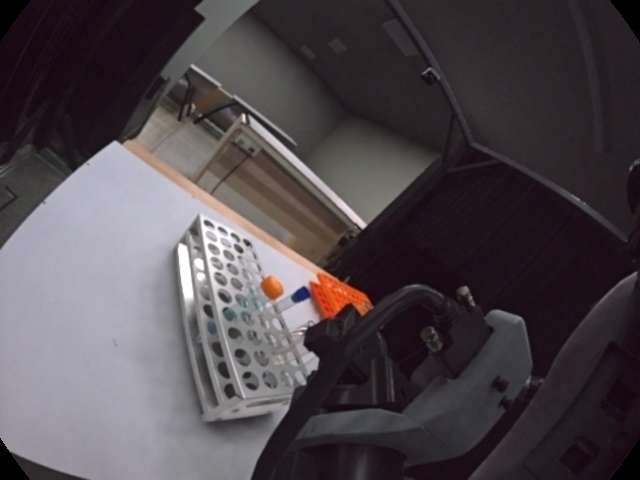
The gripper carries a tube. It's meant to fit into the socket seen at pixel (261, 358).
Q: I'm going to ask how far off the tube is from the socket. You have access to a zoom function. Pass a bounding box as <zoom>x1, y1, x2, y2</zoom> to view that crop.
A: <zoom>220, 310, 320, 410</zoom>
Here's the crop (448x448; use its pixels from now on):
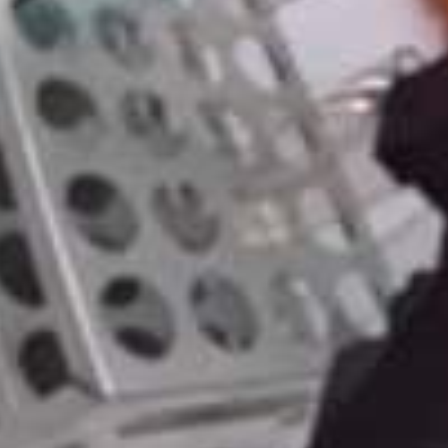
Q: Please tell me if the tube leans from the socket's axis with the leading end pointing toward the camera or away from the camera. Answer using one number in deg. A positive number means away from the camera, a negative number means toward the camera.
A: -2
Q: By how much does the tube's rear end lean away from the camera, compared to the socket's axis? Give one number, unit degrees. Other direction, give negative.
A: 2
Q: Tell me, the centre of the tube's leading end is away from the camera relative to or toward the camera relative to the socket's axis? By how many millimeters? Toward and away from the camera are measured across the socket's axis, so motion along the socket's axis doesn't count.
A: toward, 8.0 mm
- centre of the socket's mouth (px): [187, 216]
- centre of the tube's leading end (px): [241, 225]
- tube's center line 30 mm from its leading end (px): [357, 169]
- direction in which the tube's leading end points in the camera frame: [-0.80, 0.55, 0.23]
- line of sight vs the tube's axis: 54 degrees
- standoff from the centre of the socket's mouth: 17.1 mm
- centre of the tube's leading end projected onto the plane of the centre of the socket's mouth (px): [189, 260]
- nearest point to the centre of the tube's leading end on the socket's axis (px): [237, 180]
